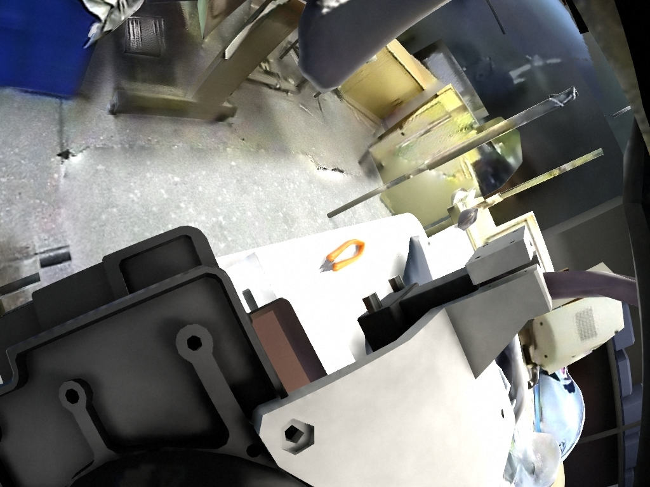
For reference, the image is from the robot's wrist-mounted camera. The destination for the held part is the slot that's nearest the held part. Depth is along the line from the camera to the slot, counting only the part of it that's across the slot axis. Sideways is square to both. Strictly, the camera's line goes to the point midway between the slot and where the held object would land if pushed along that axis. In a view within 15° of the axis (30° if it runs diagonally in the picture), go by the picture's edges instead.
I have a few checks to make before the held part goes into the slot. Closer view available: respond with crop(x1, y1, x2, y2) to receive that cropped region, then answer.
crop(210, 250, 440, 480)
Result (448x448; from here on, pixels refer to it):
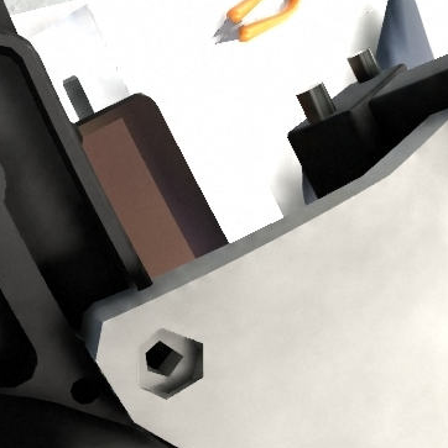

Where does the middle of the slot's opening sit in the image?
(115, 174)

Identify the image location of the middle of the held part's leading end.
(194, 194)

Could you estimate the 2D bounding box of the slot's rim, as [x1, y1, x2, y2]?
[60, 73, 172, 266]

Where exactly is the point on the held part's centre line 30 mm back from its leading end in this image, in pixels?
(149, 231)

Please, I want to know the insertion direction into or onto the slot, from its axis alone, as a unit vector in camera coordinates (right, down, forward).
[0.54, -0.21, 0.82]

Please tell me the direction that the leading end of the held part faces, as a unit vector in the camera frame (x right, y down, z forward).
[0.42, -0.12, 0.90]

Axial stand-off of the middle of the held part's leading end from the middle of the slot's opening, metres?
0.0014 m

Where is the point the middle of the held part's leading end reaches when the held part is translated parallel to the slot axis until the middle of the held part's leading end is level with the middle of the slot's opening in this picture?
(196, 192)

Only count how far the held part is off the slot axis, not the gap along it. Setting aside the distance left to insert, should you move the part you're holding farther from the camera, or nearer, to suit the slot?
Farther

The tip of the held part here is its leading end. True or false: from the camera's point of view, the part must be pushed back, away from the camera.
True

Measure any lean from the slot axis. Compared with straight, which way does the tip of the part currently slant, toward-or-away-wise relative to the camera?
Away from the camera

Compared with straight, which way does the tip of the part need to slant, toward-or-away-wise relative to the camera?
Toward the camera

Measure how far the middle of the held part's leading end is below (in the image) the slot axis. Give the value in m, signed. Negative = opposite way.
0.0222

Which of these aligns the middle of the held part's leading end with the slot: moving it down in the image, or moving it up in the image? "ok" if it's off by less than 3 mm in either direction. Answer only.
Up

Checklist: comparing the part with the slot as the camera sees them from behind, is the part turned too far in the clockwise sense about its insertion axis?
No

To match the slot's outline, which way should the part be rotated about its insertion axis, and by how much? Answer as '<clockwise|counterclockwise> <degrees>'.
clockwise 2

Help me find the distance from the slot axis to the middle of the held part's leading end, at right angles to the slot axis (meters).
0.0382 m
